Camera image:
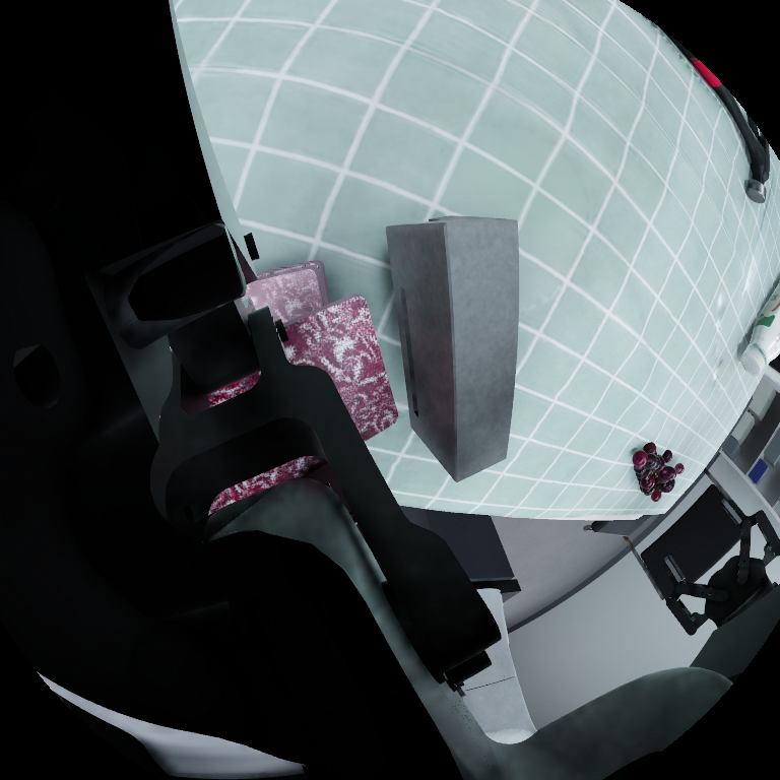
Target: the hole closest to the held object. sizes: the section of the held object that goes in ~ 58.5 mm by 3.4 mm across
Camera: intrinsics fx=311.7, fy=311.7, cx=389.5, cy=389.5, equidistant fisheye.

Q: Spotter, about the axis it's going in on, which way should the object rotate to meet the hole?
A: Clockwise
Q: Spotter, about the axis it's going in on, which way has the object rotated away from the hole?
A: Counterclockwise
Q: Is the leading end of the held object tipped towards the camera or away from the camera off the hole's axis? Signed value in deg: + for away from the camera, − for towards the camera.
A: 12
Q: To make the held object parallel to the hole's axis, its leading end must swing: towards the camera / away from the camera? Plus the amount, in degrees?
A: towards, 12°
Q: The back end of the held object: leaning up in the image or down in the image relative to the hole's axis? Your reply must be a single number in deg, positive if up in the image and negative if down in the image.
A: -11
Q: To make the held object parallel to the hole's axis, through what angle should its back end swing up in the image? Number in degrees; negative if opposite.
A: 11
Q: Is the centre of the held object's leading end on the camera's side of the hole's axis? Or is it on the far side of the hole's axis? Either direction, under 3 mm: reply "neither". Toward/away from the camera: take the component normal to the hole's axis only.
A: neither
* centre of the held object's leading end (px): [382, 360]
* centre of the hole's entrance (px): [410, 357]
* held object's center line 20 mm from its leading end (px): [340, 383]
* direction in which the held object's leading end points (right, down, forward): [0.78, -0.46, 0.42]
